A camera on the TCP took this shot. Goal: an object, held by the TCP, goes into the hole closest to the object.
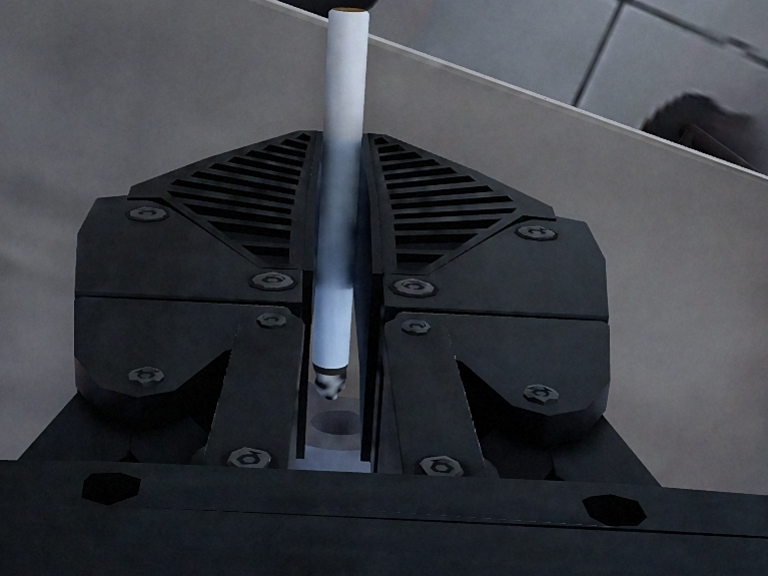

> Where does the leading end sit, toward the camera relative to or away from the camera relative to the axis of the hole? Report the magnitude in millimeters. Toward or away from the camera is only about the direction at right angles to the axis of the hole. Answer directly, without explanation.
away, 4 mm

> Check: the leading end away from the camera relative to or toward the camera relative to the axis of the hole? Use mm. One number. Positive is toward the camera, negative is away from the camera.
-4

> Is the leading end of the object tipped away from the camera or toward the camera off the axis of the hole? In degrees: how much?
away, 4°

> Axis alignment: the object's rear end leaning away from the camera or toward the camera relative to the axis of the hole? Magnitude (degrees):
toward, 4°

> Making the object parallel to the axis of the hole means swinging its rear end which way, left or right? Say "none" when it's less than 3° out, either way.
none

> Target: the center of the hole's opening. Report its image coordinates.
[340, 421]

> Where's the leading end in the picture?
[328, 397]

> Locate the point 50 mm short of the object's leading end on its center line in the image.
[342, 129]

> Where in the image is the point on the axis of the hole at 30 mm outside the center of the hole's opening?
[348, 260]

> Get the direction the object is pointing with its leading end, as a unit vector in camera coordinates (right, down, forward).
[-0.05, 0.95, 0.31]

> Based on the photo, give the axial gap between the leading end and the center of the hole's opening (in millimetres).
3 mm

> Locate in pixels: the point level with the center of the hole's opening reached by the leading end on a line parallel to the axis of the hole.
[327, 411]

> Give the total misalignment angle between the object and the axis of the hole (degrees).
4°
